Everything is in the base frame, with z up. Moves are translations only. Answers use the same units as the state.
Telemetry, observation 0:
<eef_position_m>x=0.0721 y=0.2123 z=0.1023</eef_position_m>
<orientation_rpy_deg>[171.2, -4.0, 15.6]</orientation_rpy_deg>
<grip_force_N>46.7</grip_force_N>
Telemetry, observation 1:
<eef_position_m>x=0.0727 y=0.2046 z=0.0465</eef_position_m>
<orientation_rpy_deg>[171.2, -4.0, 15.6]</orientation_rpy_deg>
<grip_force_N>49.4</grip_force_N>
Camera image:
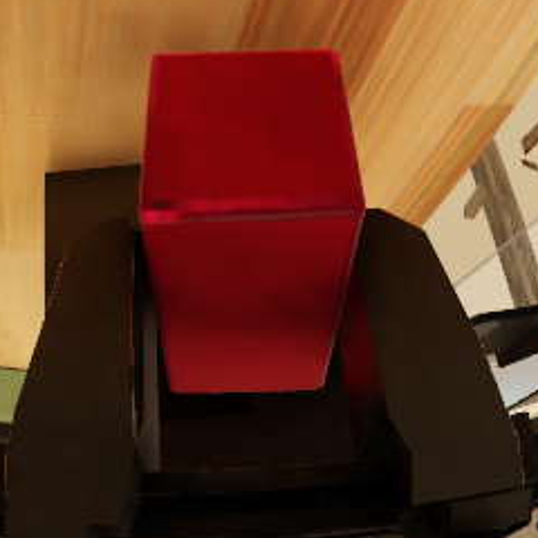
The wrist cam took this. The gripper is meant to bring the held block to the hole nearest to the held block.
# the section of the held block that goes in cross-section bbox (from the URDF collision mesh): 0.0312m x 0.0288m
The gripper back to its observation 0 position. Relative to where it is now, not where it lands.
x=-0.0006 y=0.0077 z=0.0558
